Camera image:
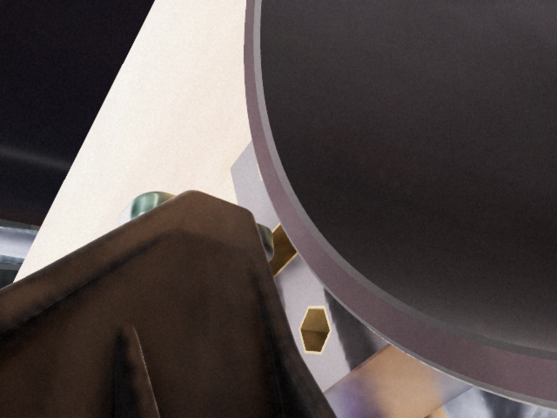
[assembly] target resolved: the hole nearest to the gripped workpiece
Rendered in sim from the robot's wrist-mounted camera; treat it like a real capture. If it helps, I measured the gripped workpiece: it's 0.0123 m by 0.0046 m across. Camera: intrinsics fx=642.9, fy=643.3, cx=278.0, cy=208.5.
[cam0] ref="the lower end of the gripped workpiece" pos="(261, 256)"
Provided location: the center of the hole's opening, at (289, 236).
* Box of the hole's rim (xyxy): [263, 193, 319, 278]
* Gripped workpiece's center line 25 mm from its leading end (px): (129, 216)
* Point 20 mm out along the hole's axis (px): (191, 216)
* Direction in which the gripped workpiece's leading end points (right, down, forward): [0.78, 0.28, 0.55]
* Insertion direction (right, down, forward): [0.82, 0.19, 0.53]
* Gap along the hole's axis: 6.9 mm
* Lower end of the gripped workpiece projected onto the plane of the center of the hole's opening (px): (294, 262)
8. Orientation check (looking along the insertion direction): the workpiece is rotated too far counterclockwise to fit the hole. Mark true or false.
False
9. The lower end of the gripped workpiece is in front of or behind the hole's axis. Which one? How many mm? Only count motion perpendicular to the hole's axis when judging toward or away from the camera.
In front, 2.9 mm
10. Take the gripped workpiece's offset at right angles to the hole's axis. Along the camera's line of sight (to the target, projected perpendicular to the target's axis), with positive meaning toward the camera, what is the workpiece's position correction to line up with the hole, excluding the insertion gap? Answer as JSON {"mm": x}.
{"mm": -2.9}
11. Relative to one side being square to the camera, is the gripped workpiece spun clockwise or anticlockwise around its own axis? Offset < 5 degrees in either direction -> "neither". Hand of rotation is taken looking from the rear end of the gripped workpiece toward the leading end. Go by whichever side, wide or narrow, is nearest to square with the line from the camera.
Anticlockwise
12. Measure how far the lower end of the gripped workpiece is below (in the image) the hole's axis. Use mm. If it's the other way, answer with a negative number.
4.4
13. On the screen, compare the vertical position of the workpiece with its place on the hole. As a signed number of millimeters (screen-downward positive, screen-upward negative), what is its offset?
+4.4 mm
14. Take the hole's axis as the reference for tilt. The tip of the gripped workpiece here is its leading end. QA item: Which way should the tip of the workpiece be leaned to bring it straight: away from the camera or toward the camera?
The tip should be leaned 2° toward the camera.
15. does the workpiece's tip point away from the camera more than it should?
yes
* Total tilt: 6 degrees
